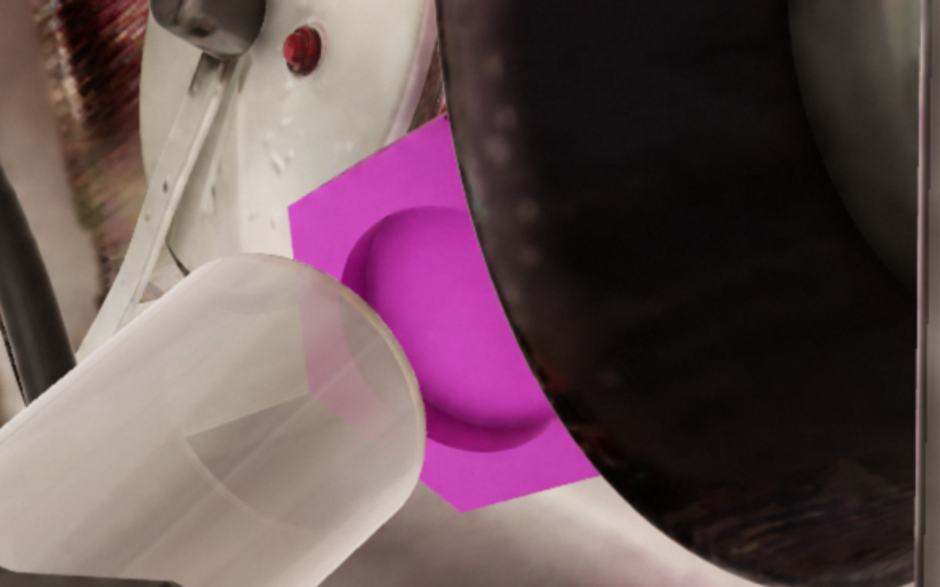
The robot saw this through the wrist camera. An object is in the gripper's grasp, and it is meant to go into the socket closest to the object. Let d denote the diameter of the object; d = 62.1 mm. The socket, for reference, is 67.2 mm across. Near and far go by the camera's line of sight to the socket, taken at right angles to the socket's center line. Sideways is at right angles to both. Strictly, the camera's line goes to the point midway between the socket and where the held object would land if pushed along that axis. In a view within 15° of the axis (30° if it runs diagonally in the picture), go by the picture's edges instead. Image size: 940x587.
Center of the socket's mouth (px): (451, 335)
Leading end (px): (286, 400)
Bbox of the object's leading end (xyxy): [157, 251, 428, 534]
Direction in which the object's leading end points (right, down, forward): [0.48, -0.51, 0.71]
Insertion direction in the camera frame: [0.56, -0.52, 0.65]
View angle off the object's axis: 42 degrees
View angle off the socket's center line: 39 degrees
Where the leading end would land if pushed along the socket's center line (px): (471, 252)
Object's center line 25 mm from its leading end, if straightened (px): (209, 462)
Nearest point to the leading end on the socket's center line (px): (274, 490)
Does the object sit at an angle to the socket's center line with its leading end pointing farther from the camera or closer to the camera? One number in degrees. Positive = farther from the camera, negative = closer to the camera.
5
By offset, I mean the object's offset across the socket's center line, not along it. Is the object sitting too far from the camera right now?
No
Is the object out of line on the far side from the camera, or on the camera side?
On the camera side, 21 mm.
